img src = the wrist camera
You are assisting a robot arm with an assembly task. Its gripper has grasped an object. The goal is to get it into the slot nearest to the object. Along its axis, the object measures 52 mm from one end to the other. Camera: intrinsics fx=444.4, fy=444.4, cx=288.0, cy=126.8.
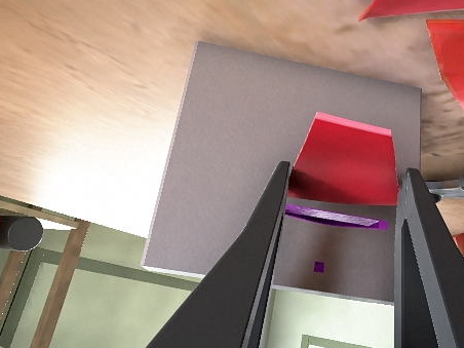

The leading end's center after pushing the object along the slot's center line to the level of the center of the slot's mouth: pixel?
[330, 207]

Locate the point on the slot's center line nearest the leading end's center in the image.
[333, 211]

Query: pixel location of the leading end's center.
[340, 201]

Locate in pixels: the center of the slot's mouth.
[324, 217]

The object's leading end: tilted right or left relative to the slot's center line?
right

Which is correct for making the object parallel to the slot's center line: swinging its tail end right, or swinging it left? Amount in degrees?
right, 13.3°

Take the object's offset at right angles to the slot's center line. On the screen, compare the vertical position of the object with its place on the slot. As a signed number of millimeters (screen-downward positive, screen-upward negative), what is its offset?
-3.6 mm

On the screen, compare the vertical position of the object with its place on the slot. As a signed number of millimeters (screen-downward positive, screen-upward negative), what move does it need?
+3.6 mm

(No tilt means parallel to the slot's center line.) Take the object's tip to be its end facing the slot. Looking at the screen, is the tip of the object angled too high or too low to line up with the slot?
Too low

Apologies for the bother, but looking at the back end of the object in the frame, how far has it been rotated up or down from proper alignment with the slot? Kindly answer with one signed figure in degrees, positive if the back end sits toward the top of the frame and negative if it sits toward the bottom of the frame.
+11.6°

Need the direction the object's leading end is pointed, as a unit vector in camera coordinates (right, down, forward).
[0.05, 0.55, 0.84]

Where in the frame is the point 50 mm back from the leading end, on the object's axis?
[349, 122]

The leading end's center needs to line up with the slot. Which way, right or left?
left
